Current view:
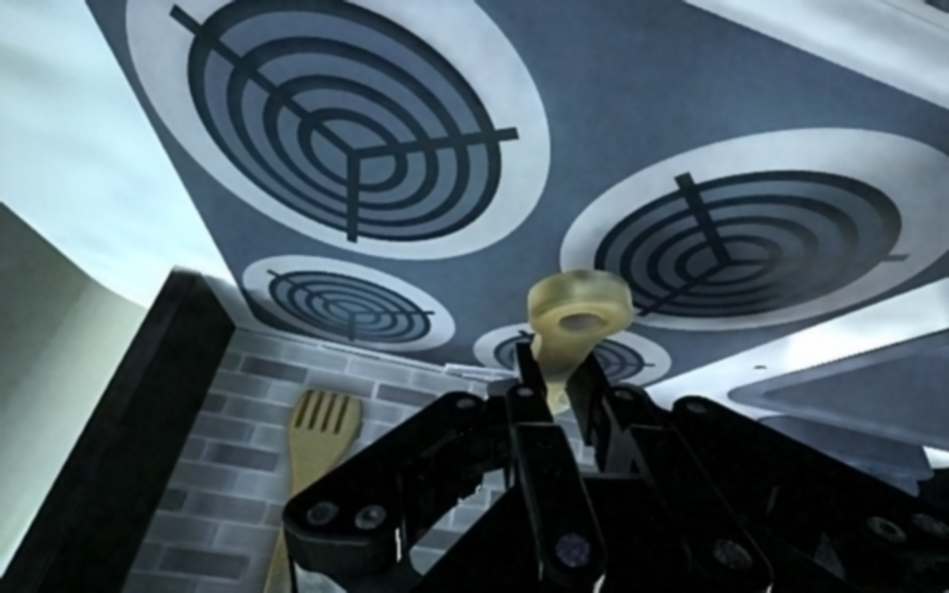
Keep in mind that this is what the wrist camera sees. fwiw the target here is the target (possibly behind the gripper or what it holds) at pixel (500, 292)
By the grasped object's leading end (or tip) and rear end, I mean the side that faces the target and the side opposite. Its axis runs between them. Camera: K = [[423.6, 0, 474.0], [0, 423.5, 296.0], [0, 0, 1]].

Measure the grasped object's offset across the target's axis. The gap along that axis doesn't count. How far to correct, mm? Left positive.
24.6 mm
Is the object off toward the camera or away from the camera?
away from the camera
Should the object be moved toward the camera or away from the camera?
toward the camera
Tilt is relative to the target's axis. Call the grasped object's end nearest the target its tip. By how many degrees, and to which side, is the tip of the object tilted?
7° to the left
